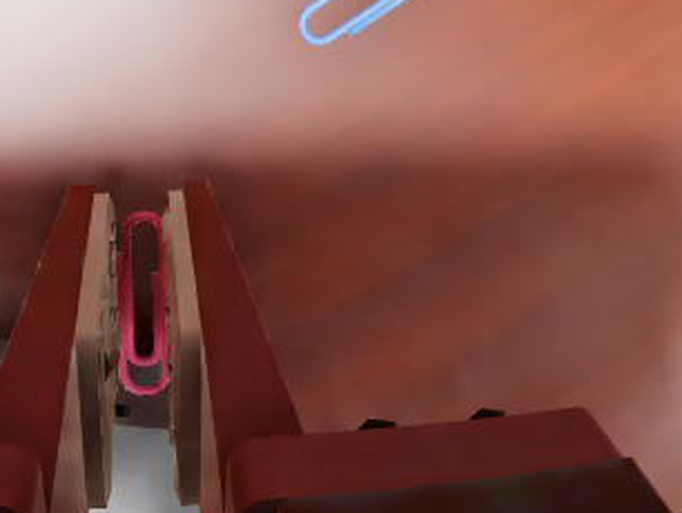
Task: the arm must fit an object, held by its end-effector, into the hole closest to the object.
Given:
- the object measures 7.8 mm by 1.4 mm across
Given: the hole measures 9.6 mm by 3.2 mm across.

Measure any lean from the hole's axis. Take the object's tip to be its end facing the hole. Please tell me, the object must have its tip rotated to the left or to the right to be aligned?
To the left.
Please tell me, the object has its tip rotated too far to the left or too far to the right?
Too far to the right.
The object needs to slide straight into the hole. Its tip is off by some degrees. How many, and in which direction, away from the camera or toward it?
5 degrees, toward the camera.
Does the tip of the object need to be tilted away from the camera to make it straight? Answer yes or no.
yes
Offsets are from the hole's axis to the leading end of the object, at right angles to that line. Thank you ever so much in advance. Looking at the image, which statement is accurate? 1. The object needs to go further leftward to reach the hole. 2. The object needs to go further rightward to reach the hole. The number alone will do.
1
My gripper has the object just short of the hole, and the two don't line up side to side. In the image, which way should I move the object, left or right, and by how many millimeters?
Left, 7.1 mm
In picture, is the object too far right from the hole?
Yes
